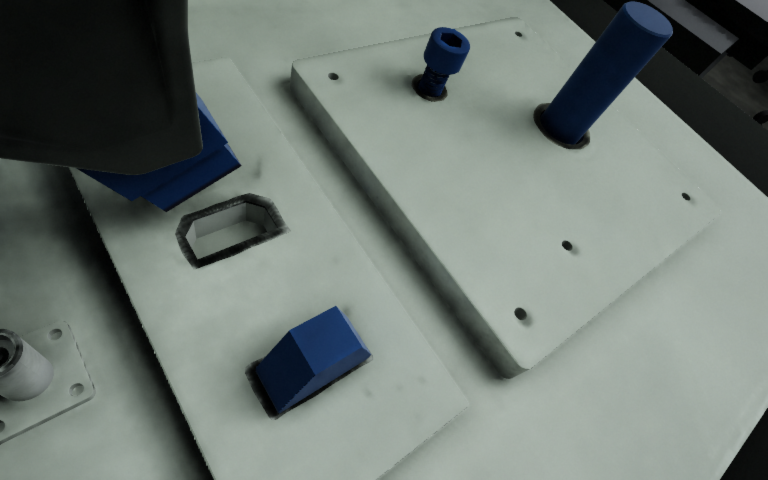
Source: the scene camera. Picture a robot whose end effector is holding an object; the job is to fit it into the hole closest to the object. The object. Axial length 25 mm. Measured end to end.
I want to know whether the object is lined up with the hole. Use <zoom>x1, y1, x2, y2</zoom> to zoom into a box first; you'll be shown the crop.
<zoom>80, 70, 370, 360</zoom>
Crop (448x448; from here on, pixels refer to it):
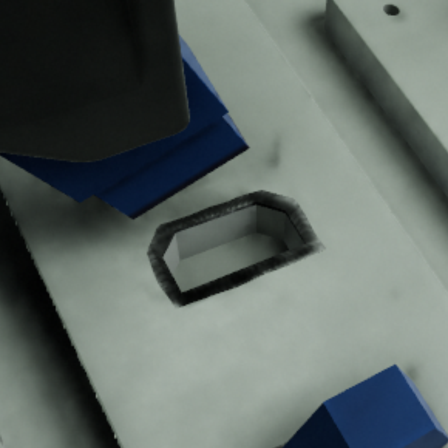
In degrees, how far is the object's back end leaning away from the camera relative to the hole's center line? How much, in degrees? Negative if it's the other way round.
-10.2
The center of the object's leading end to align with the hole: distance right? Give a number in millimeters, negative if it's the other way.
+6.2
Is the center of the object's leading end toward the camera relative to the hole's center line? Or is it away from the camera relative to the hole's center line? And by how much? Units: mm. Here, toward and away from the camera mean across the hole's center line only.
away, 7.2 mm
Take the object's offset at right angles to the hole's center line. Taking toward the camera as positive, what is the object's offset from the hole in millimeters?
-7.2 mm
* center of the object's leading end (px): (178, 159)
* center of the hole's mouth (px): (231, 240)
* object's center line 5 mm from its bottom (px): (159, 142)
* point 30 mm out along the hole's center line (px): (225, 97)
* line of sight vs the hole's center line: 32.7°
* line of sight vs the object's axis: 37.7°
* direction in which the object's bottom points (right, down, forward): [0.09, 0.29, 0.95]
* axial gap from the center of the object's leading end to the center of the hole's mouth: 10.6 mm
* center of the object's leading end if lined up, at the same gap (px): (229, 198)
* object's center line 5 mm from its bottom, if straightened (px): (174, 134)
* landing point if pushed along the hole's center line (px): (184, 203)
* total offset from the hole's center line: 9.5 mm
